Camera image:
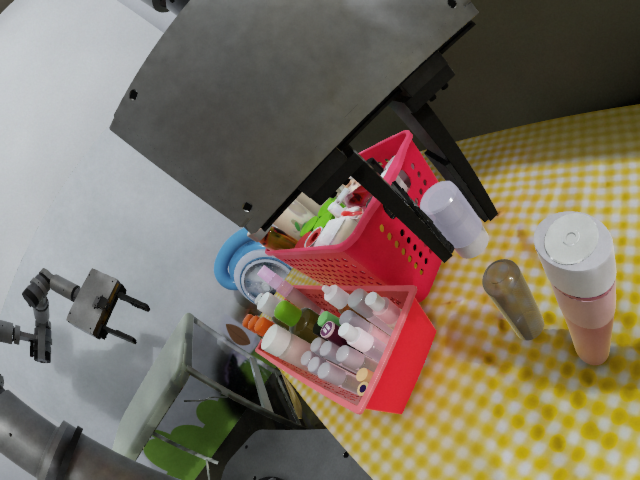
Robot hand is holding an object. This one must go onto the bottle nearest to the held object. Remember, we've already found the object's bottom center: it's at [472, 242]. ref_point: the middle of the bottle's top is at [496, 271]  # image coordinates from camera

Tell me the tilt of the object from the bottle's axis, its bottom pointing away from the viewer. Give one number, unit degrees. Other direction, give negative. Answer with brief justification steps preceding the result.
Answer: Bottom at [472, 242]
30 mm back along its center line: [450, 213]
If it were straight, that would be at [449, 212]
The difference has a component of 1.3 px toward the viewer
At about 1.01 px/mm, that's 1.3 / 1.01 = 1.3 mm
Its top leans asin(1.3 / 30) = 2° that way, so its bottom points away from the viewer
Final answer: 2

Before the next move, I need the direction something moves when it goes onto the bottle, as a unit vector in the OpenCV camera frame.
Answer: [0.72, 0.59, 0.35]

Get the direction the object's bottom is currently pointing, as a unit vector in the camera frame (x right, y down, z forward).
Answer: [0.72, 0.57, 0.39]

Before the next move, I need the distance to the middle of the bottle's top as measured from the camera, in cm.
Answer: 21.2 cm

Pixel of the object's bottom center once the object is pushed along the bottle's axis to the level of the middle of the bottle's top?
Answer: [492, 271]
